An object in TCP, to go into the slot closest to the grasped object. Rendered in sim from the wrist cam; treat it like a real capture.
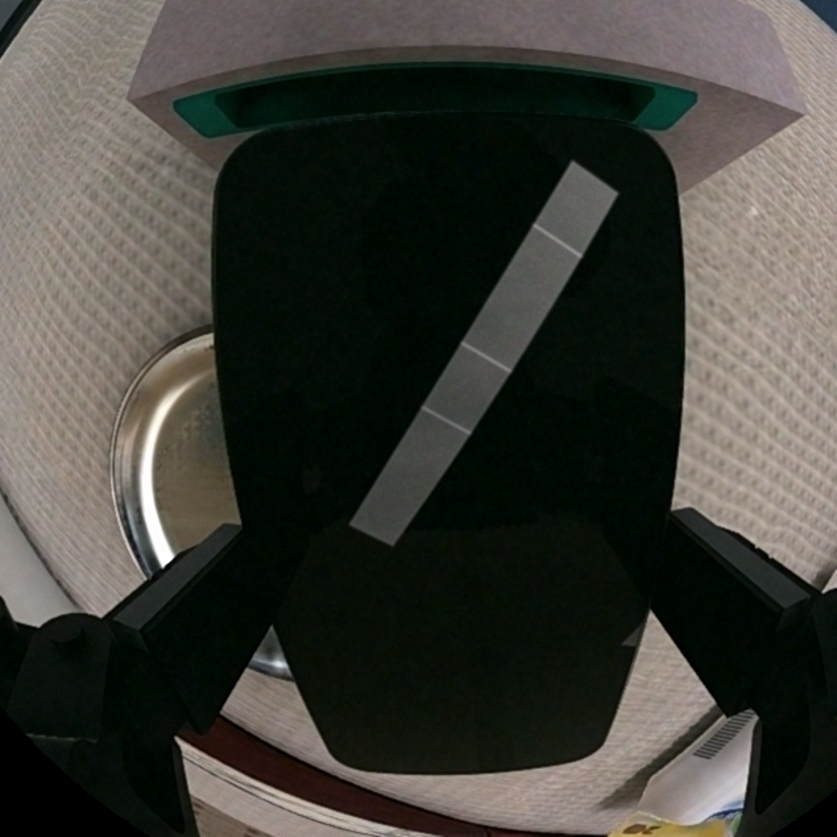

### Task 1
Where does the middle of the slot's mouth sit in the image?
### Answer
(433, 90)

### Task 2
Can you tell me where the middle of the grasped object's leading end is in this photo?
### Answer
(443, 116)

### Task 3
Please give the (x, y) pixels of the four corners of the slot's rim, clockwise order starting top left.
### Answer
(208, 96), (661, 89), (632, 123), (238, 129)

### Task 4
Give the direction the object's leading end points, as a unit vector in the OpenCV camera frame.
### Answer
[-0.03, -1.00, -0.07]

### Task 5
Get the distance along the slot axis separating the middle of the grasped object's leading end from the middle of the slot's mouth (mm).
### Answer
9.2 mm

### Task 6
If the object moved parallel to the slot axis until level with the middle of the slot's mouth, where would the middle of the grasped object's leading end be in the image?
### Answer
(443, 72)

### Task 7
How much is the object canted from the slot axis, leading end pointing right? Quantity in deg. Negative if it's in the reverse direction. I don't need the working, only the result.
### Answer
-0.9

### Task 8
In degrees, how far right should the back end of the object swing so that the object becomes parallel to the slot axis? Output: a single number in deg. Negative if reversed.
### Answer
-0.9

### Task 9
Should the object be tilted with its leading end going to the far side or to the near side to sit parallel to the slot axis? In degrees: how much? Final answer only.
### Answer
far side, 6.4°

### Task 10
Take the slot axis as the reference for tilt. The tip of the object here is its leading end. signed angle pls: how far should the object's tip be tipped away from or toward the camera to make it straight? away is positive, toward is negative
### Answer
+6.4°

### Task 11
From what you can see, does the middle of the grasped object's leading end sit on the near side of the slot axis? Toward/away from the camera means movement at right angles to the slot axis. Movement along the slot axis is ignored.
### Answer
yes

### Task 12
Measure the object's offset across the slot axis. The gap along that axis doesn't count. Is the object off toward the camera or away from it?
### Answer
toward

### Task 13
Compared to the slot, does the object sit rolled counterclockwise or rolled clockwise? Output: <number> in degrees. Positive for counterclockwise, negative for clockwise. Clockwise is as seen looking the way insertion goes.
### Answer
0.9

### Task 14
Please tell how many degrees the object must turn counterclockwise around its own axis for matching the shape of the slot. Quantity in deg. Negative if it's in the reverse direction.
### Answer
-0.9

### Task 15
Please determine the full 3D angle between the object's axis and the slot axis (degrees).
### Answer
6.4°
